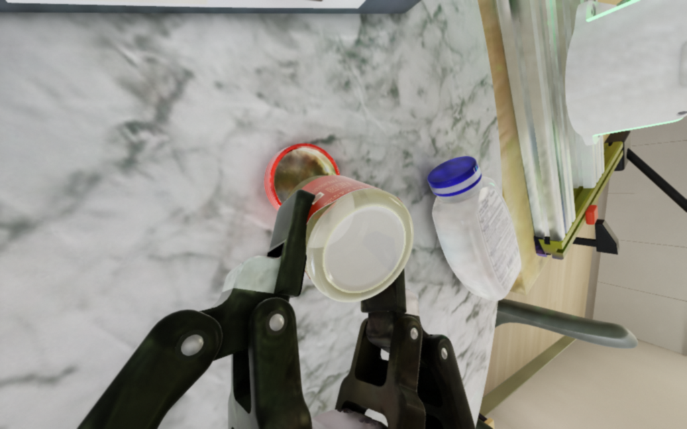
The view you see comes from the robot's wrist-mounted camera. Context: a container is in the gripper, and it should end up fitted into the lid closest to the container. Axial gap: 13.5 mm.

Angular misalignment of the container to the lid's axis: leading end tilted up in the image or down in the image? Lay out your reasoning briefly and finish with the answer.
Leading end at (321, 213)
30 mm back along its center line: (345, 233)
If it were straight, that would be at (353, 218)
The difference has a component of 15.2 px down in the image
At about 2.34 px/mm, that's 15.2 / 2.34 = 6.5 mm
Its tail end leans asin(6.5 / 30) = 13° that way, so its leading end points up in the image
Answer: Up
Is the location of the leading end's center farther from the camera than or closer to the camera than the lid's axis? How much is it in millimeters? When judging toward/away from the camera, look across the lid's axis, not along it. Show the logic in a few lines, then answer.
Leading end at (321, 213), lid at (308, 182)
Gap along the axis ≈ 13.5 mm
Pushed straight in, it lands at (310, 211)
Its miss has a component of 2.5 px farther from the camera
Scale that way ≈ 1.6 px/mm
Offset = 2.5 / 1.6 = 1.6 mm
Answer: Farther, 1.6 mm
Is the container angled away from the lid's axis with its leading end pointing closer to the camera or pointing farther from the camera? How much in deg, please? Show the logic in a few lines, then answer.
Leading end at (321, 213)
30 mm back along its center line: (345, 233)
If it were straight, that would be at (353, 218)
The difference has a component of 6.0 px closer to the camera
At about 1.96 px/mm, that's 6.0 / 1.96 = 3.1 mm
Its tail end leans asin(3.1 / 30) = 6° that way, so its leading end points farther from the camera
Answer: Farther, 6 degrees
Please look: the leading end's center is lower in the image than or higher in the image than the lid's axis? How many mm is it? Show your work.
Leading end at (321, 213), lid at (308, 182)
Gap along the axis ≈ 13.5 mm
Pushed straight in, it lands at (310, 211)
Its miss has a component of 28.9 px down in the image
Scale that way ≈ 1.74 px/mm
Offset = 28.9 / 1.74 = 16.6 mm
Answer: Lower, 16.6 mm
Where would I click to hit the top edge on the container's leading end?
(325, 175)
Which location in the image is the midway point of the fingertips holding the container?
(343, 214)
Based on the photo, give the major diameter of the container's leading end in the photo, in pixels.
76 px
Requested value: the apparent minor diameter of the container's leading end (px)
68 px
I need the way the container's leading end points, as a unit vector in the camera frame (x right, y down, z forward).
[-0.43, -0.29, 0.86]
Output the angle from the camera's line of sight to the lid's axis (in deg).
24 degrees
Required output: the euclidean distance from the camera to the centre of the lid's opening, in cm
13.8 cm
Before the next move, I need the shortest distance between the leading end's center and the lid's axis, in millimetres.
16.7 mm
